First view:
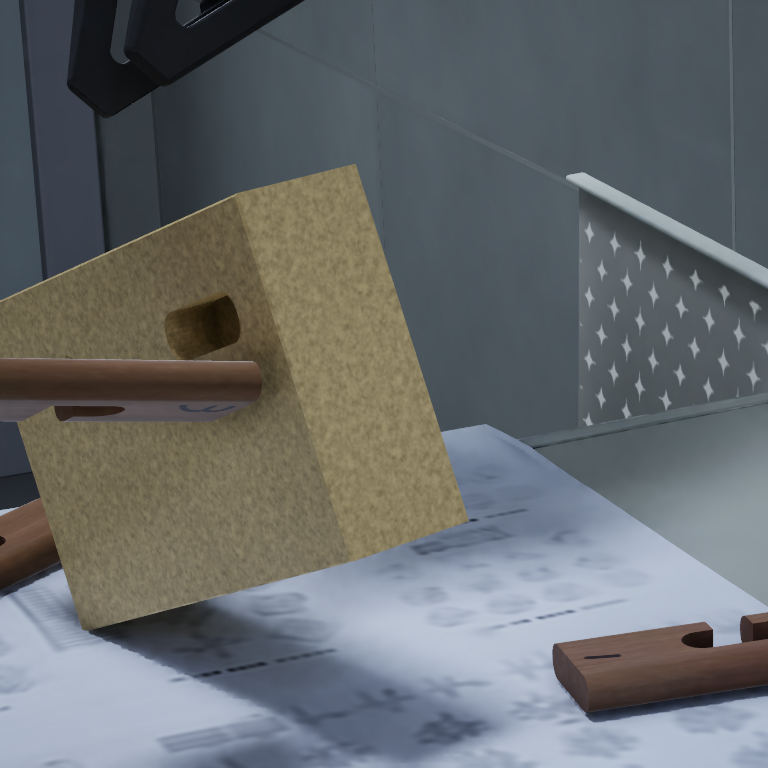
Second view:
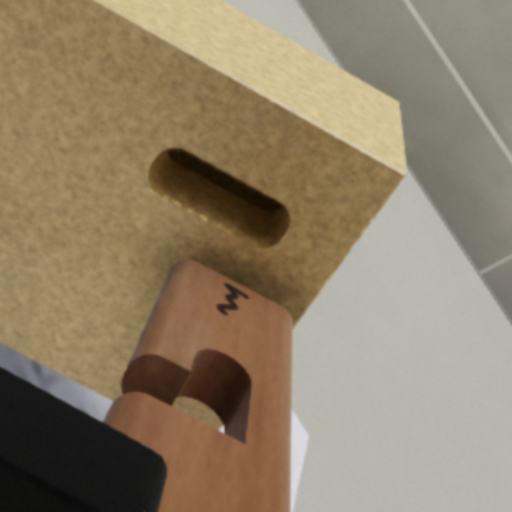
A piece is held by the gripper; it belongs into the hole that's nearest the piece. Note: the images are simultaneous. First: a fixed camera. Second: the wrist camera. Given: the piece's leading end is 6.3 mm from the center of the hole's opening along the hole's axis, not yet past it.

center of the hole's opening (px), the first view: [201, 327]
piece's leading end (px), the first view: [231, 392]
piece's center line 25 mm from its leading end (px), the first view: [136, 391]
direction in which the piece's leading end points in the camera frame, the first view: [0.84, 0.01, 0.54]
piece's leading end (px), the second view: [229, 303]
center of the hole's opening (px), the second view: [219, 198]
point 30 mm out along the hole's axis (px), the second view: [186, 291]
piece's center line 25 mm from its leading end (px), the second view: [216, 365]
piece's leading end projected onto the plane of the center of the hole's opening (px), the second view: [234, 284]
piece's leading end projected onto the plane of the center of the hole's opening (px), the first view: [252, 385]
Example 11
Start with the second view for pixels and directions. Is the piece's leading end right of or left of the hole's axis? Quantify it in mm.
8.3 mm right
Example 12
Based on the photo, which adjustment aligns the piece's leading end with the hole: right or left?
left
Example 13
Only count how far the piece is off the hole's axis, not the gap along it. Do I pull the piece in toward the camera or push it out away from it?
Pull it in toward the camera, 19.8 mm.
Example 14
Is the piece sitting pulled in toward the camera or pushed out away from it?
Pushed out away from the camera, 19.8 mm.
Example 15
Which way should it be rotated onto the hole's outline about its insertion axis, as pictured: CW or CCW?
CW
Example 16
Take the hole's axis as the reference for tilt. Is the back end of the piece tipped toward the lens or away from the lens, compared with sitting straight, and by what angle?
Toward the lens, 15.1°
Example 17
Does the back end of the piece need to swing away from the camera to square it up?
Yes
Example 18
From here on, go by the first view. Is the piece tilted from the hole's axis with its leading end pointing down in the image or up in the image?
down
